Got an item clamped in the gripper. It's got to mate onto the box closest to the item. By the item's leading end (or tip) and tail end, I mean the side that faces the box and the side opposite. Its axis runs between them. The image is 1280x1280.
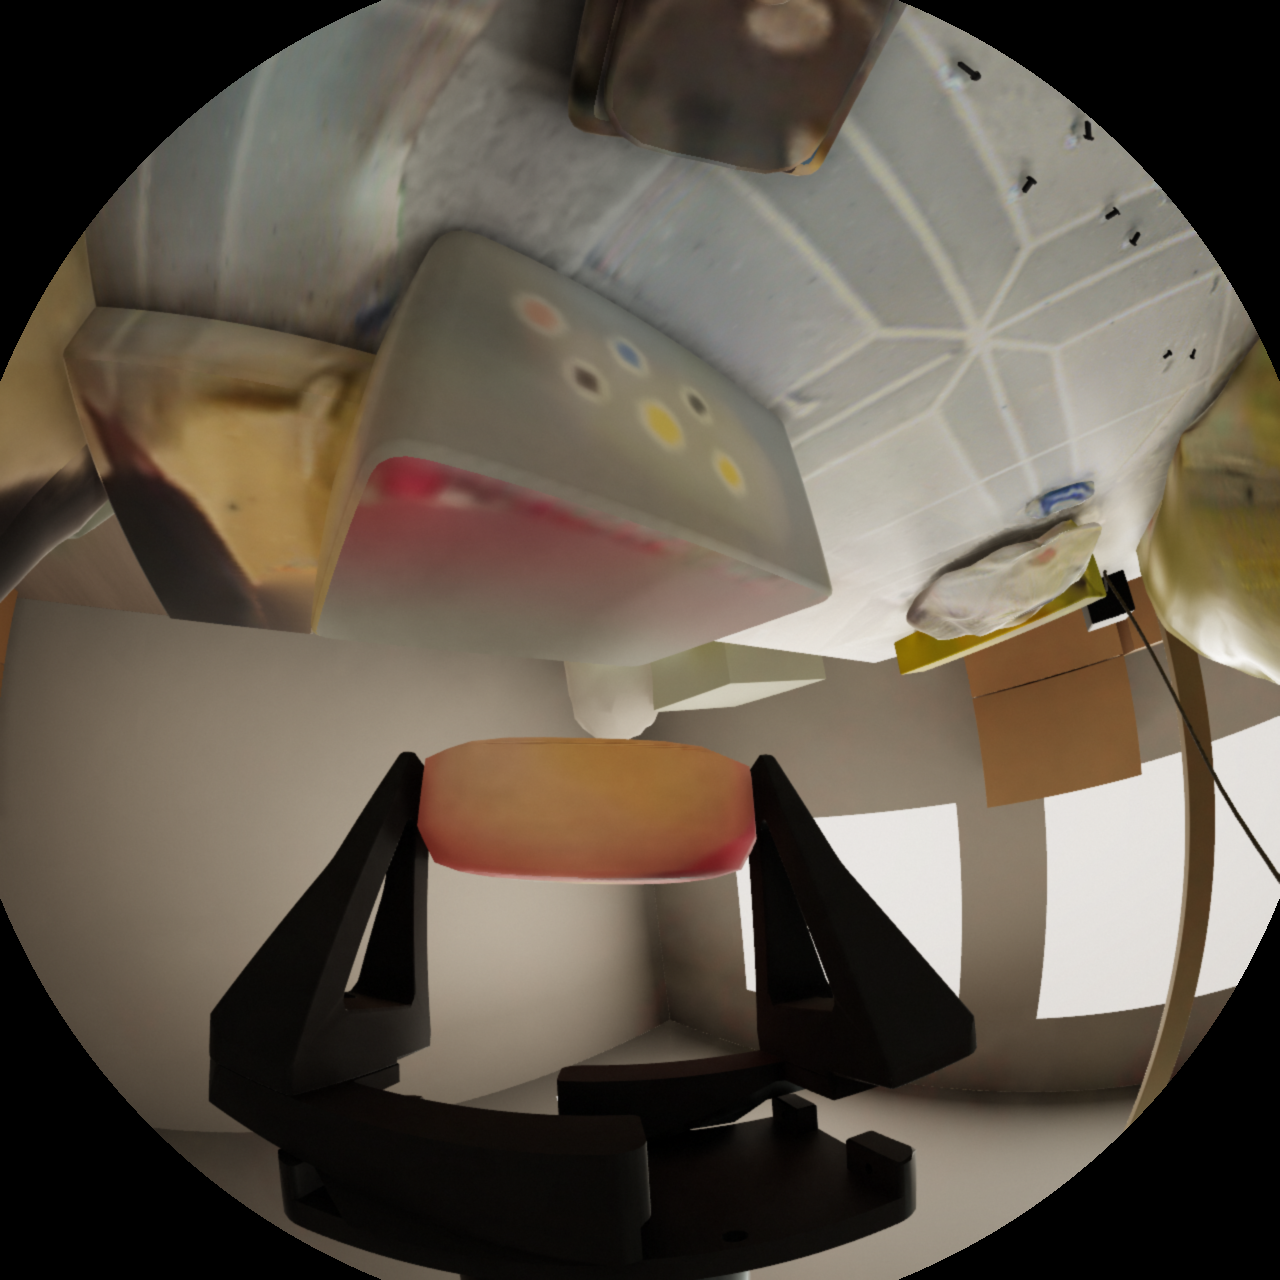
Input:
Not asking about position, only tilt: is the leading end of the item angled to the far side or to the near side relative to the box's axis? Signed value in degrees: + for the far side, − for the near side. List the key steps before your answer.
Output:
If it were straight, the item would be seen about 94° from end-on
It's seen about 79° from end-on
Its tail end leans 94 - 79 = 15° to the near side, so its leading end points to the far side
Answer: +15

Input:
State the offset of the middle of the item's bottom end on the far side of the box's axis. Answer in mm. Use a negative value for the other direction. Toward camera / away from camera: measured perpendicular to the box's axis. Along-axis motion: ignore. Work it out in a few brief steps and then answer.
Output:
Leading end at [591, 800], box at [574, 614]
Gap along the axis ≈ 55.0 mm
Pushed straight on, it lands at [576, 644]
Its miss has a component of 30.2 px to the far side
Scale that way ≈ 0.9 px/mm
Offset = 30.2 / 0.9 = 33.6 mm
Answer: +33.6

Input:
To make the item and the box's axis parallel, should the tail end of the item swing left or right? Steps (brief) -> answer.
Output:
Leading end at [591, 800]
20 mm back along its center line: [590, 858]
If it were straight, that would be at [597, 857]
The difference has a component of 7.1 px left
At about 2.98 px/mm, that's 7.1 / 2.98 = 2.4 mm
Its tail end leans asin(2.4 / 20) = 7° that way, so its leading end points right
Answer: Right
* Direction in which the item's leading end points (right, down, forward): [-0.01, -0.87, 0.50]
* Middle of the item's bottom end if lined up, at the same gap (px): [592, 808]
